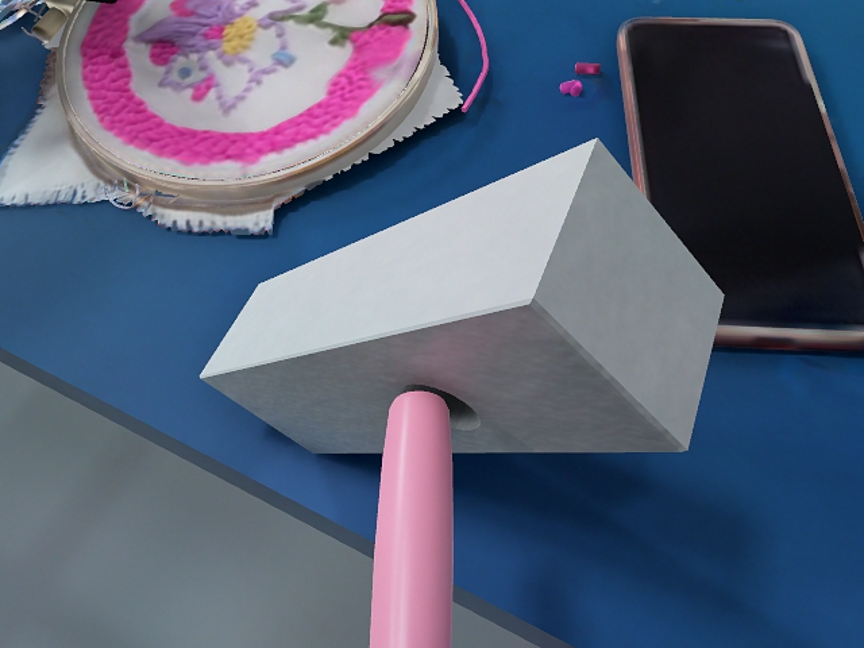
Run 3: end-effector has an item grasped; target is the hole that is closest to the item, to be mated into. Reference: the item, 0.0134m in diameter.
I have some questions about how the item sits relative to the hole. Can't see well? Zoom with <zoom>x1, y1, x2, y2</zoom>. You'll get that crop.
<zoom>190, 198, 640, 648</zoom>
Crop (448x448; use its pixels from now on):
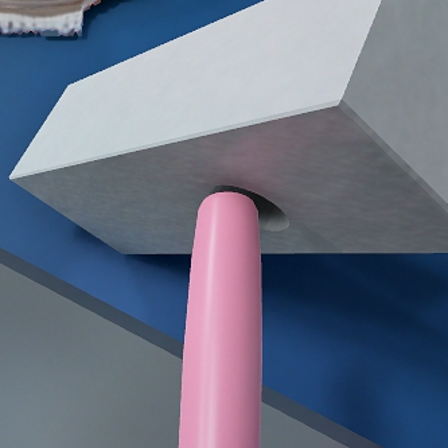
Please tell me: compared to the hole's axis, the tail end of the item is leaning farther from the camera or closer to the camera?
Closer
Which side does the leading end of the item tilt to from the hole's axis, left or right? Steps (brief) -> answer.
Leading end at (228, 205)
30 mm back along its center line: (222, 357)
If it were straight, that would be at (162, 349)
The difference has a component of 57.4 px right
At about 5.74 px/mm, that's 57.4 / 5.74 = 10.0 mm
Its tail end leans asin(10.0 / 30) = 19° that way, so its leading end points left
=> Left
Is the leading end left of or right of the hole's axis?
Left
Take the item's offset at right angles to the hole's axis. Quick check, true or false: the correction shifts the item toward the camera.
False
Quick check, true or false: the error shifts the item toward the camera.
True
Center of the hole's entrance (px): (248, 208)
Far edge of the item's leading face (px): (224, 220)
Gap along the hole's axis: 4.0 mm
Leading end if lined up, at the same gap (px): (241, 225)
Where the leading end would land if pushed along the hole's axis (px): (236, 188)
